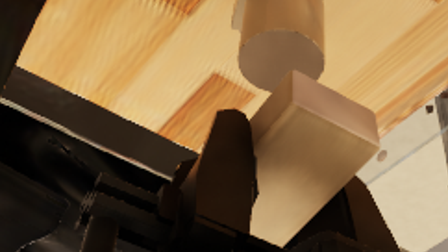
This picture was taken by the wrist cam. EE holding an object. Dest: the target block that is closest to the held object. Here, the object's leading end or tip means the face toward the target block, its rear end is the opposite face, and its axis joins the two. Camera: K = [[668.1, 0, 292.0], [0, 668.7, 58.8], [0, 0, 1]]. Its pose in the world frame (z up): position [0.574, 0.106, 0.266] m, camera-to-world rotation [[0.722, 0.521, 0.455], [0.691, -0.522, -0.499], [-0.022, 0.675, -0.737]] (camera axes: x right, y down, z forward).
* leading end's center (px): (275,156)
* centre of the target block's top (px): (281,63)
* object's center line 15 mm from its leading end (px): (274,194)
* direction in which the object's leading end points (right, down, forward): [0.00, -0.58, 0.81]
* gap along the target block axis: 36.5 mm
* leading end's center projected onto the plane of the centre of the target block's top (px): (279,71)
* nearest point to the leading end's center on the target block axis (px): (276,148)

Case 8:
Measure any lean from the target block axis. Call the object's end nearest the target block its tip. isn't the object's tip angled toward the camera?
no

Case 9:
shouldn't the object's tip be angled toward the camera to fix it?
yes

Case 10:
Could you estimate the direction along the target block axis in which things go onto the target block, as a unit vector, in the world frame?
[0.00, 0.00, -1.00]

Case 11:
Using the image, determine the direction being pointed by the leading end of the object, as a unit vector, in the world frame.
[0.07, -0.10, -0.99]

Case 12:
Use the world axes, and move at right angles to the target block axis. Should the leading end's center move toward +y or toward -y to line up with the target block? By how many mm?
+y, 3.0 mm

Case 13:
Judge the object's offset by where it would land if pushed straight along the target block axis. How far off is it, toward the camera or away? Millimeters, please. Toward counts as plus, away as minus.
-3.8 mm

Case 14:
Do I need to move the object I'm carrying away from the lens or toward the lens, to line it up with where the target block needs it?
I need to move it toward the lens.

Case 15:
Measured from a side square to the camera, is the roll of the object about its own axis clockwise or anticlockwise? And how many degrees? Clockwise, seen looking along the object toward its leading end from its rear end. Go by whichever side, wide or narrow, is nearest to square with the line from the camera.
clockwise, 31 deg
